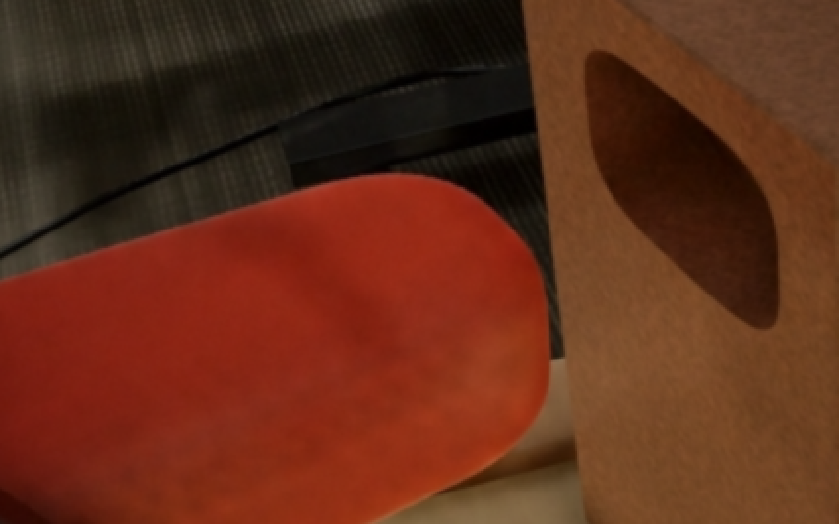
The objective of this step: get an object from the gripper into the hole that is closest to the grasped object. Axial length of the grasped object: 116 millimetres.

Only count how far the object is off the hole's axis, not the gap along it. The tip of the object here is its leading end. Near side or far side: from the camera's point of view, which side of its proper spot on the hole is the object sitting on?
Far side
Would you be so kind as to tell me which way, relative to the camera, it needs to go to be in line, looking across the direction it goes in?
Toward the camera
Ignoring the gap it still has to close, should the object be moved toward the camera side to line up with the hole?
Yes
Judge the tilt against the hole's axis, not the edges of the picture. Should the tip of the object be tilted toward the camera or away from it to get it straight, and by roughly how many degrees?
Toward the camera, 2°
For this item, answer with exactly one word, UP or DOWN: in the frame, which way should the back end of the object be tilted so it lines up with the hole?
DOWN
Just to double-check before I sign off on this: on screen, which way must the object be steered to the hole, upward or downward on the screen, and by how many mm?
Upward, 2.4 mm
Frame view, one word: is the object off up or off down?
down
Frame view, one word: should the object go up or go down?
up
